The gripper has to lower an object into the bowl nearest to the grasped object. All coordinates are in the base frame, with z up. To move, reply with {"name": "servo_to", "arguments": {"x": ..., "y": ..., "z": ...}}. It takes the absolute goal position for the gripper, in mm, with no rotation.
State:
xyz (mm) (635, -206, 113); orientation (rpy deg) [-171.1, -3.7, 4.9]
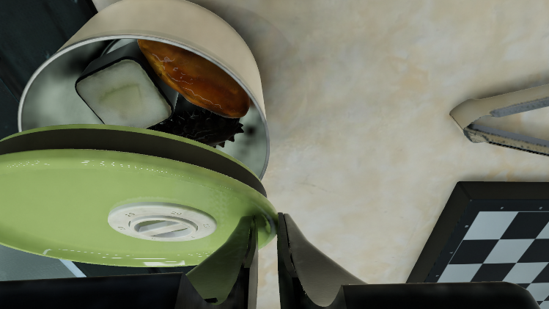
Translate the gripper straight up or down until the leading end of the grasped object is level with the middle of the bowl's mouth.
{"name": "servo_to", "arguments": {"x": 635, "y": -206, "z": 82}}
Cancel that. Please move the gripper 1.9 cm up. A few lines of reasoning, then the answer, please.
Now at (635, -206, 113)
Move by (0, 0, 19)
x: 635 + 0 = 635
y: -206 + 0 = -206
z: 113 + 19 = 132
So: {"name": "servo_to", "arguments": {"x": 635, "y": -206, "z": 132}}
